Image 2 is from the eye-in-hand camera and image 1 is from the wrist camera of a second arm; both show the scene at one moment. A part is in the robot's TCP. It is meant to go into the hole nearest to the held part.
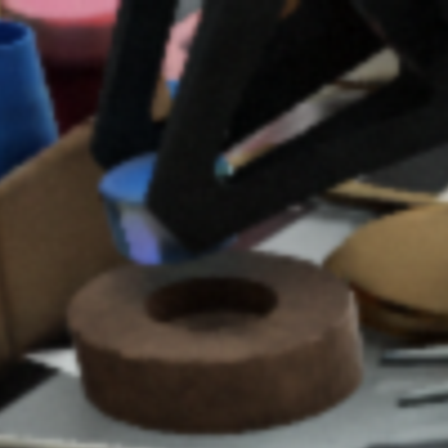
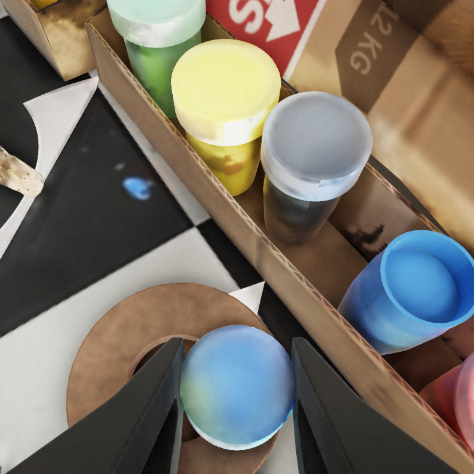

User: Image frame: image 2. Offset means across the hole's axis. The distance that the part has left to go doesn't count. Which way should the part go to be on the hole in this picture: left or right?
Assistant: left
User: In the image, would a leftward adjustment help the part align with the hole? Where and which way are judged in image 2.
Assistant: Yes
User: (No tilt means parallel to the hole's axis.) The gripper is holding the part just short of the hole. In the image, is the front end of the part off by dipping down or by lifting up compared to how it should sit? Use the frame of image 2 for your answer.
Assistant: down
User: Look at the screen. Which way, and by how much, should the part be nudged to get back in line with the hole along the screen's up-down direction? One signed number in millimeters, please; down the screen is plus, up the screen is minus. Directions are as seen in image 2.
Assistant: -2 mm
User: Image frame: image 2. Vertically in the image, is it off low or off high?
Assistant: Low
